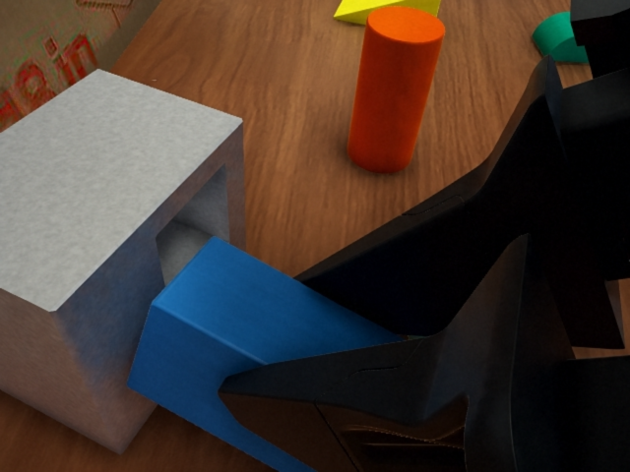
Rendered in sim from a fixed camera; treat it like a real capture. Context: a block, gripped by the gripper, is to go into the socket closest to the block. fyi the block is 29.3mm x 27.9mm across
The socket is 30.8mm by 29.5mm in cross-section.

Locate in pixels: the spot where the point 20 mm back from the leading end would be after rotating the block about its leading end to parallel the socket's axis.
[244, 342]

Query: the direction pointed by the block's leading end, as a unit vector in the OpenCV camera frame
[-0.88, -0.48, 0.03]

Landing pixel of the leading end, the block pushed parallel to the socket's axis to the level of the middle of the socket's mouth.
[152, 299]

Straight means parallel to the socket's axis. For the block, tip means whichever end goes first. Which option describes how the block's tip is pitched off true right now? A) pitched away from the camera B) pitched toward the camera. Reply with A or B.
B

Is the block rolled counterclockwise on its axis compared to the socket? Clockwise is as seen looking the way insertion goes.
no

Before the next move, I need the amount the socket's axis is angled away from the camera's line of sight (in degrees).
65°

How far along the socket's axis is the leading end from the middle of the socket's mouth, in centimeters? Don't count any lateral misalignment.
0.50 cm

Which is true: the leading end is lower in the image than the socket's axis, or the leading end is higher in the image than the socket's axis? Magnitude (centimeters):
lower, 1.78 cm

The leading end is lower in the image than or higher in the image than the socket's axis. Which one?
lower

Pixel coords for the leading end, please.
[169, 308]

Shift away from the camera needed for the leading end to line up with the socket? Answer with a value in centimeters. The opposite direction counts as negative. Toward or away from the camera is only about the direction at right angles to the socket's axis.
+0.90

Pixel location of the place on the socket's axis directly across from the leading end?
[214, 247]

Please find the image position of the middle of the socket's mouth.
[198, 240]

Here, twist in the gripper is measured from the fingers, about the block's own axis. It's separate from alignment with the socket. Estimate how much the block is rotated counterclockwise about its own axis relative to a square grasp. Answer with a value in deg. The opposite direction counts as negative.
-7

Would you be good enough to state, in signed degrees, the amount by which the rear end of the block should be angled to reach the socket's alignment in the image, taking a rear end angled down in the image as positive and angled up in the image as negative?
-5°

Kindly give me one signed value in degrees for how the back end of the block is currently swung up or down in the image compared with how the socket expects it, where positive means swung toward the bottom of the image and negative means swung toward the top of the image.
+5°

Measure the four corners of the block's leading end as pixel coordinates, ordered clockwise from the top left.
[213, 233], [184, 312], [124, 386], [150, 301]
